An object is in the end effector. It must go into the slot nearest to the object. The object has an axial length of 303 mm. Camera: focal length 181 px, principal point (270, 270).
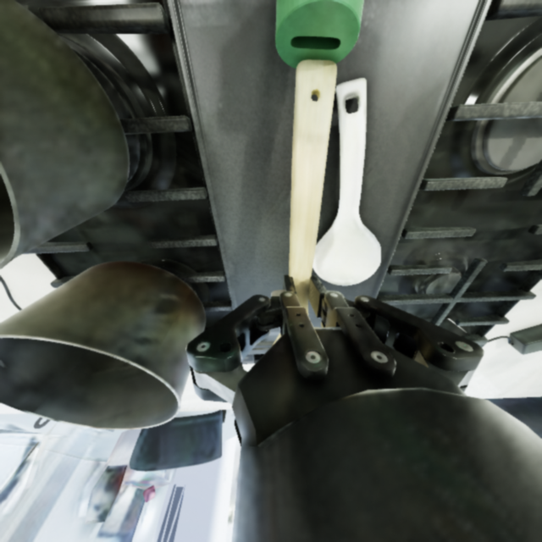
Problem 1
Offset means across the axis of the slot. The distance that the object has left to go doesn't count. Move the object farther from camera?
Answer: No

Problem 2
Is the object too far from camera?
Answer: Yes

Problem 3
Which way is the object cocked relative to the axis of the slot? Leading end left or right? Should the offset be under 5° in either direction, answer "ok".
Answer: ok

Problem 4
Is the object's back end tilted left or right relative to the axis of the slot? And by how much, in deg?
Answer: Right, 1°

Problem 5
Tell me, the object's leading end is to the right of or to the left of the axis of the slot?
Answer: Right

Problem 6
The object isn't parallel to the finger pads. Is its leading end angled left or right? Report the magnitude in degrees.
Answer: 0°

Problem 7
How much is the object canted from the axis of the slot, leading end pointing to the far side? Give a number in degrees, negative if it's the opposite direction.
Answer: 1

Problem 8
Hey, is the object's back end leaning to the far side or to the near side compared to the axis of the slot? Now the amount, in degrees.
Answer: Near side, 1°

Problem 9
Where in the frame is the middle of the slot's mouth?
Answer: (315, 42)

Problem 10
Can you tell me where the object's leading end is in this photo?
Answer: (317, 63)

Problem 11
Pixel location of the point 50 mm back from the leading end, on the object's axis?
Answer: (310, 153)

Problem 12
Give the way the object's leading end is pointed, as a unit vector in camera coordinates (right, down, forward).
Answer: [0.01, -0.95, -0.31]

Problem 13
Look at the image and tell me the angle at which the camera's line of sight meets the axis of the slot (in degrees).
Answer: 58°

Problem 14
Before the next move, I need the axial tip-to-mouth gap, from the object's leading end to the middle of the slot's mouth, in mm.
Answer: 1.8 mm

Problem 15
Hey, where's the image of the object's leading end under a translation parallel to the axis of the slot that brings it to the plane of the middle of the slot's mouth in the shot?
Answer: (317, 59)
